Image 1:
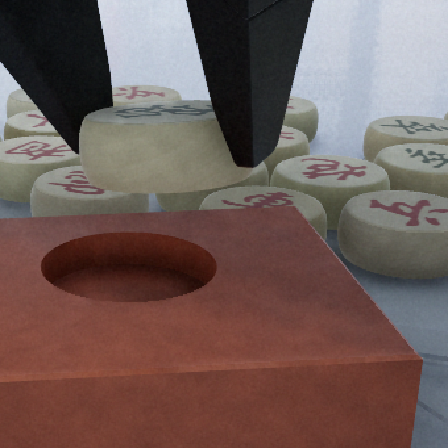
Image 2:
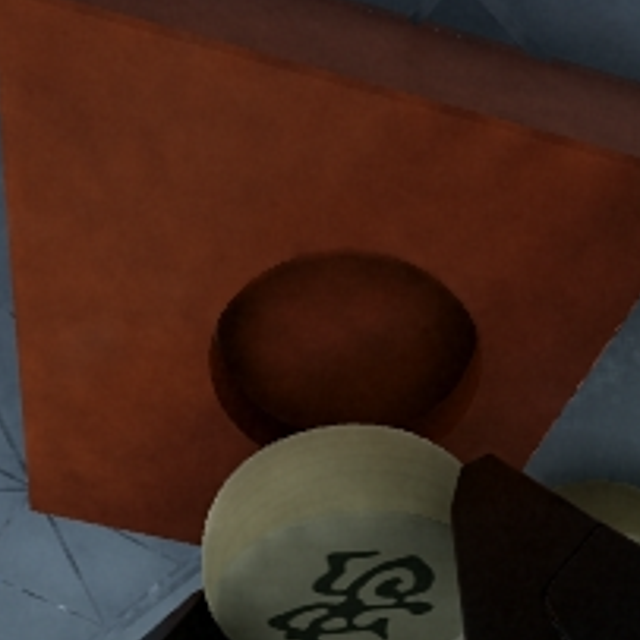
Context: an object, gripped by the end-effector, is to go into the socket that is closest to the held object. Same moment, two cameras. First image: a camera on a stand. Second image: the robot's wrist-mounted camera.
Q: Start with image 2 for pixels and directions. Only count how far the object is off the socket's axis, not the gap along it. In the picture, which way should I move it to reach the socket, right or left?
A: left
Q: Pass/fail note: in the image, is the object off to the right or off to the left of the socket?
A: Off to the right
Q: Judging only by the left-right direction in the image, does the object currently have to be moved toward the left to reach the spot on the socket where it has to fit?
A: Yes
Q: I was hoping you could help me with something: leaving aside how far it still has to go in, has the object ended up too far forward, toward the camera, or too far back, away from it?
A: back
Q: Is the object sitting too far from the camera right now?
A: Yes
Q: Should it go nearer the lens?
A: Yes
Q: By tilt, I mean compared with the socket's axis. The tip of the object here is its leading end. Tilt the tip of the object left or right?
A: Right
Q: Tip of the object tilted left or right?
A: Left
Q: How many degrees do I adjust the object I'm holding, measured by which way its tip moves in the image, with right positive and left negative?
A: 7°
